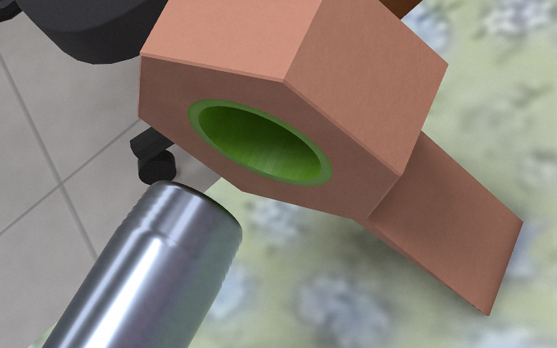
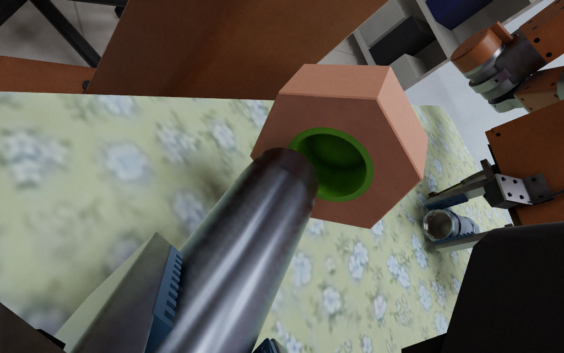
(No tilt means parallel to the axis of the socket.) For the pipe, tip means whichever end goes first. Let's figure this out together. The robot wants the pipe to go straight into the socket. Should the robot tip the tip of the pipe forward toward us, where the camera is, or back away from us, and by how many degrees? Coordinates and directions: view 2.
Forward toward us, 4.8 degrees.
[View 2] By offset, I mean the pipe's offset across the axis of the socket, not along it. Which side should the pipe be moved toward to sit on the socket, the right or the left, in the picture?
right
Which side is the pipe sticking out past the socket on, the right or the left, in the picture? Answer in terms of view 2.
left
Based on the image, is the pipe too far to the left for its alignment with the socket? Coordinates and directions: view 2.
Yes
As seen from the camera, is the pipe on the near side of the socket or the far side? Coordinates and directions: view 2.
near
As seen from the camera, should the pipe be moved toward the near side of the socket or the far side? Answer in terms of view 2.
far
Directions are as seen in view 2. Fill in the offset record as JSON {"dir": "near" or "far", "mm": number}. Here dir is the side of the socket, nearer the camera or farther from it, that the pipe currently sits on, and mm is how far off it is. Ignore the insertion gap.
{"dir": "near", "mm": 1.5}
